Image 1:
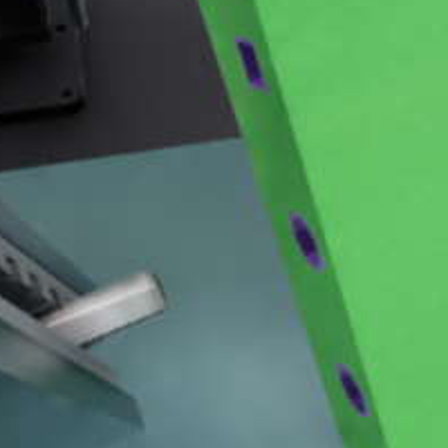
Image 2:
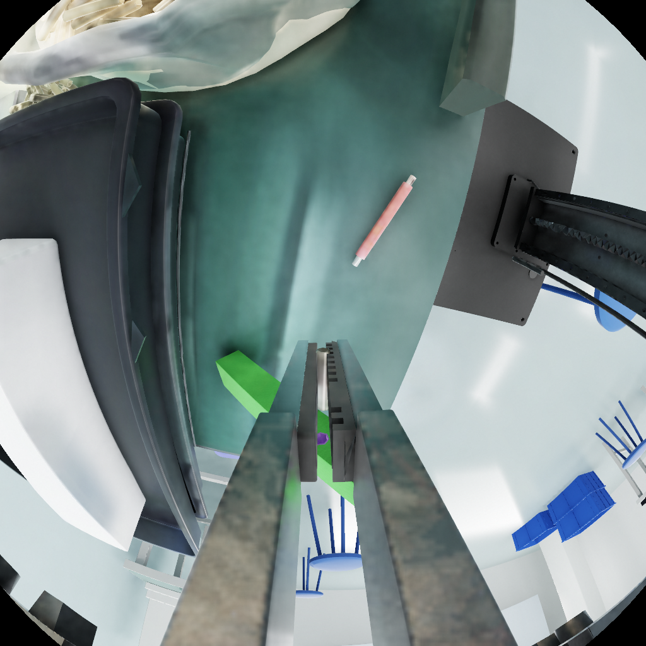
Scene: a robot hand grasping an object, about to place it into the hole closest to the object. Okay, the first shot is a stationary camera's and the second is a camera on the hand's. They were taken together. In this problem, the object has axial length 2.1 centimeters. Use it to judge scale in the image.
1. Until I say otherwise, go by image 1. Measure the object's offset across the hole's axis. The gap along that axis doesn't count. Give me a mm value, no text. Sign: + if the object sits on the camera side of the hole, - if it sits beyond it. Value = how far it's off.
-3.1
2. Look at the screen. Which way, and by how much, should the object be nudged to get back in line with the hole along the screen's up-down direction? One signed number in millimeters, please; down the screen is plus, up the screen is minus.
+1.6 mm
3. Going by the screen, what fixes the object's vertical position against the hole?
Bring it lower
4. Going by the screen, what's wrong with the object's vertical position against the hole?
It's high
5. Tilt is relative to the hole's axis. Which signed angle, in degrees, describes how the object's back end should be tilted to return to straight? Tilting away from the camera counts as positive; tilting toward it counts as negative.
-11°
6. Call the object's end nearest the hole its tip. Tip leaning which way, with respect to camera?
Toward the camera.
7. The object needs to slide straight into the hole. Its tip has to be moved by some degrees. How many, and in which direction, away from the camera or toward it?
11 degrees, away from the camera.
